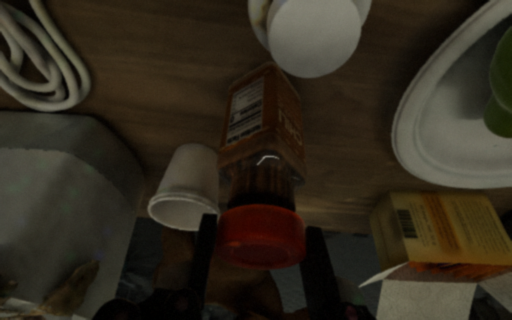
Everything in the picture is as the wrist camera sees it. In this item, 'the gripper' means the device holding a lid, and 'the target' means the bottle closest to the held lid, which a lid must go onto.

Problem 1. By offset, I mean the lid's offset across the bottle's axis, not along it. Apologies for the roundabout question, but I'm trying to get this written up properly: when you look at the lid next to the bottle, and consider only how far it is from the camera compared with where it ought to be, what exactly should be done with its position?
Move it farther from the camera

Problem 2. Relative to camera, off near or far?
Near

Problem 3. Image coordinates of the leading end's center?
(261, 225)

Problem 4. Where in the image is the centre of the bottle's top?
(261, 209)

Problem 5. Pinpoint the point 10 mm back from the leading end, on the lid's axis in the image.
(260, 244)

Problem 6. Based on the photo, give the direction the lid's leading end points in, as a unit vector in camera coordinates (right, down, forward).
[0.04, -0.77, 0.63]

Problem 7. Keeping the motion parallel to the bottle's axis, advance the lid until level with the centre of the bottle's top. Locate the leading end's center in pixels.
(261, 208)
